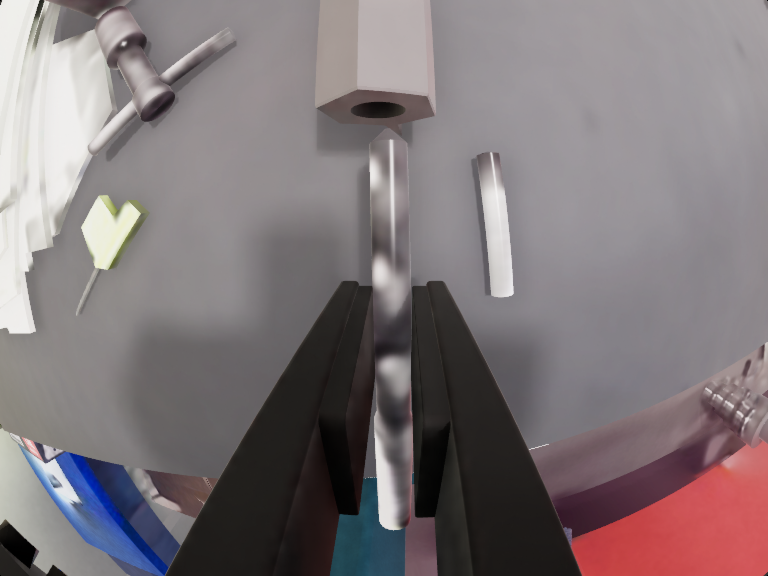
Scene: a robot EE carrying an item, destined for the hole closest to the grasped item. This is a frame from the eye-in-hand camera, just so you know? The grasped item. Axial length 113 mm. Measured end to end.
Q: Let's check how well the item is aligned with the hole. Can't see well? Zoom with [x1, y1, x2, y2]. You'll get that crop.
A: [230, 50, 460, 280]
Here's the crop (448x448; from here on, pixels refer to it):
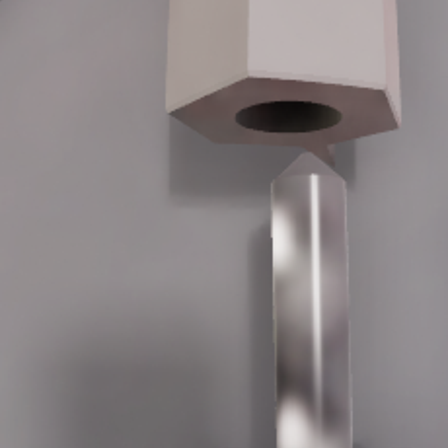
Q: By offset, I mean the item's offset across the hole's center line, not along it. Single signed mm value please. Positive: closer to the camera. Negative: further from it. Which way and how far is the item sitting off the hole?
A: -2
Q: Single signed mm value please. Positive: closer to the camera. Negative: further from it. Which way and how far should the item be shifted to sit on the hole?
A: 2
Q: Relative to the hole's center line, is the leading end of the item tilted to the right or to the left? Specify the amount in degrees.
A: 1 degree left
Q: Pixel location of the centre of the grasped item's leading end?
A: [307, 153]
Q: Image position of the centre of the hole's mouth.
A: [288, 117]
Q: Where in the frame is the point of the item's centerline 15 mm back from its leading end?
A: [310, 287]
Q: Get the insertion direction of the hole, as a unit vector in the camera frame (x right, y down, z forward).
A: [-0.01, -0.98, -0.21]
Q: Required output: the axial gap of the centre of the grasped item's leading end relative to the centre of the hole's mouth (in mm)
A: 4
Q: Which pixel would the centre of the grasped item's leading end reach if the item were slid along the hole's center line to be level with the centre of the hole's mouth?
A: [307, 122]
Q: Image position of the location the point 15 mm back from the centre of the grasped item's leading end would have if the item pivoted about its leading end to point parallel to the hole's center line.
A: [308, 287]
